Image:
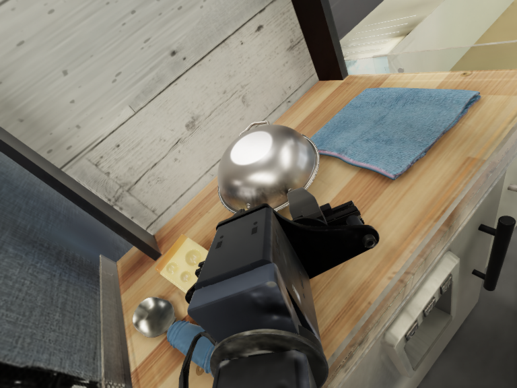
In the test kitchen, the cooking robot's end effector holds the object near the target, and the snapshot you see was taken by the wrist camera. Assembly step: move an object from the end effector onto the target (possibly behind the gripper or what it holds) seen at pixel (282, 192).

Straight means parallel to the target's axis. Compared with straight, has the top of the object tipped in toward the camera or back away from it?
It has tipped 7 degrees in toward the camera.

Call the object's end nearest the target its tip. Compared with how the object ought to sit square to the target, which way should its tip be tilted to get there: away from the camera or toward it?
Toward it

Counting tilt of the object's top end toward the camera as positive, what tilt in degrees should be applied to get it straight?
-7°

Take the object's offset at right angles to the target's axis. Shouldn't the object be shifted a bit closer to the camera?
No

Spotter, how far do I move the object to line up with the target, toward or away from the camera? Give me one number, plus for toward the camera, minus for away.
-2.3 mm
